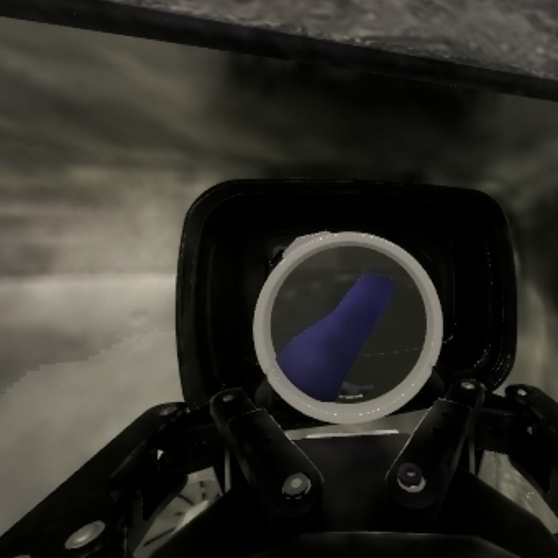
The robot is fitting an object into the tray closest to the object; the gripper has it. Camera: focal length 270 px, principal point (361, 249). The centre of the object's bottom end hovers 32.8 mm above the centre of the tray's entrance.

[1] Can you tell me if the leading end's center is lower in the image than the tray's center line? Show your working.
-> Leading end at (345, 326), tray at (372, 296)
Gap along the axis ≈ 32.8 mm
Pushed straight in, it lands at (336, 315)
Its miss has a component of 17.5 px down in the image
Scale that way ≈ 1.58 px/mm
Offset = 17.5 / 1.58 = 11.1 mm
Final answer: Yes
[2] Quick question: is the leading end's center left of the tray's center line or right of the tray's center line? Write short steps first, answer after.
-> Leading end at (345, 326), tray at (372, 296)
Gap along the axis ≈ 32.8 mm
Pushed straight in, it lands at (336, 315)
Its miss has a component of 36.0 px left
Scale that way ≈ 1.53 px/mm
Offset = 36.0 / 1.53 = 23.5 mm
Final answer: Left
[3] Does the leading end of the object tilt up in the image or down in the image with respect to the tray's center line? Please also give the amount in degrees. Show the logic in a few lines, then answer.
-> Leading end at (345, 326)
10 mm back along its center line: (345, 331)
If it were straight, that would be at (349, 331)
The difference has a component of 0.3 px down in the image
At about 2.14 px/mm, that's 0.3 / 2.14 = 0.1 mm
Its rear end leans asin(0.1 / 10) = 1° that way, so its leading end points up in the image
Final answer: 1 degree up
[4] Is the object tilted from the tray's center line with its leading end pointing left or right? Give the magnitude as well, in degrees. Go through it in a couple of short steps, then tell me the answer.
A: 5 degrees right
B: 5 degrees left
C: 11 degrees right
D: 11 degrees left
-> Leading end at (345, 326)
10 mm back along its center line: (345, 331)
If it were straight, that would be at (349, 331)
The difference has a component of 4.0 px left
At about 2.07 px/mm, that's 4.0 / 2.07 = 1.9 mm
Its rear end leans asin(1.9 / 10) = 11° that way, so its leading end points right
Final answer: C
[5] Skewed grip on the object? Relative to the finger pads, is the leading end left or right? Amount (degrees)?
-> Can't tell exactly from this view: probably between 13 degrees left and 15 degrees right. A closer look or another angle would help.
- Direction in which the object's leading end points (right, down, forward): [-0.04, 0.05, 1.00]
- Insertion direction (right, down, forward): [-0.24, 0.06, 0.97]
